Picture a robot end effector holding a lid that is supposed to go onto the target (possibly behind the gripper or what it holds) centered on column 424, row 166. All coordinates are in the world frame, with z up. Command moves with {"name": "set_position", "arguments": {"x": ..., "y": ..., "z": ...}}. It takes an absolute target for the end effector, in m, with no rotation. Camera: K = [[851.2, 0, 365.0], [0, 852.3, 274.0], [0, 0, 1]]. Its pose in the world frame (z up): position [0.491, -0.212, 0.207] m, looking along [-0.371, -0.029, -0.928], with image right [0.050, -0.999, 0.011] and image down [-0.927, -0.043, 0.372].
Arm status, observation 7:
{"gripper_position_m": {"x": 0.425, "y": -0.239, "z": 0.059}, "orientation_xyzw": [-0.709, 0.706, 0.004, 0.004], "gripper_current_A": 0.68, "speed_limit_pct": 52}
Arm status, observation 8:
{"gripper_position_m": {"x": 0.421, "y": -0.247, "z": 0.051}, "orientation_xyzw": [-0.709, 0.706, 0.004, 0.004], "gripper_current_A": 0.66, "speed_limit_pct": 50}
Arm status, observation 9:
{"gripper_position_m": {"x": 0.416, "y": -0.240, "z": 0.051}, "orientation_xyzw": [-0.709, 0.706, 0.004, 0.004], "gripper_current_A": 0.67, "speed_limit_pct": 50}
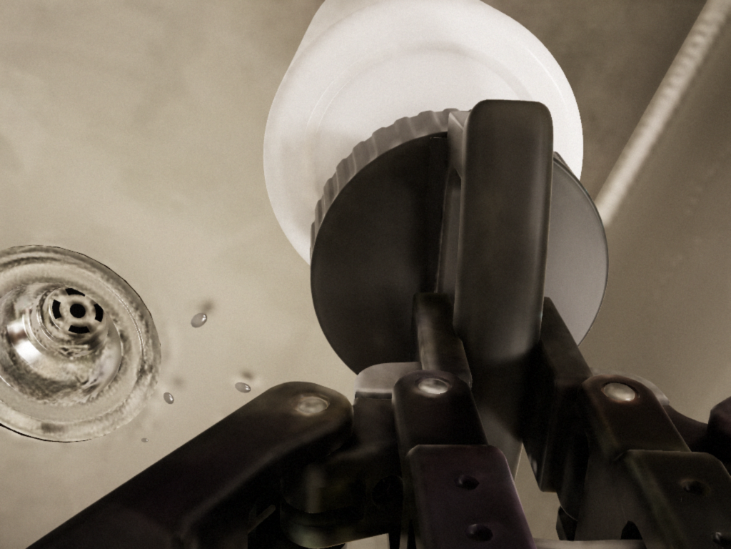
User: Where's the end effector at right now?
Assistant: {"x": 0.416, "y": -0.240, "z": 0.051}
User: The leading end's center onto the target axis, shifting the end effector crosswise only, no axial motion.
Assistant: {"name": "set_position", "arguments": {"x": 0.428, "y": -0.235, "z": 0.051}}
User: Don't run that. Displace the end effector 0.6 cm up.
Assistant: {"name": "set_position", "arguments": {"x": 0.416, "y": -0.240, "z": 0.057}}
